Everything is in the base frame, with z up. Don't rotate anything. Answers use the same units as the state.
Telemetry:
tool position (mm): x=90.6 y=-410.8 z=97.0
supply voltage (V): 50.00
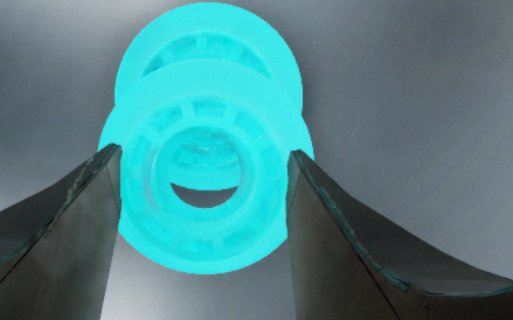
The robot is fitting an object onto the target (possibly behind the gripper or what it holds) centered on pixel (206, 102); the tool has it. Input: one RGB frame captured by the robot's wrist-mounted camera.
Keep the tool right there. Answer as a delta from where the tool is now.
x=0.0 y=0.0 z=0.0
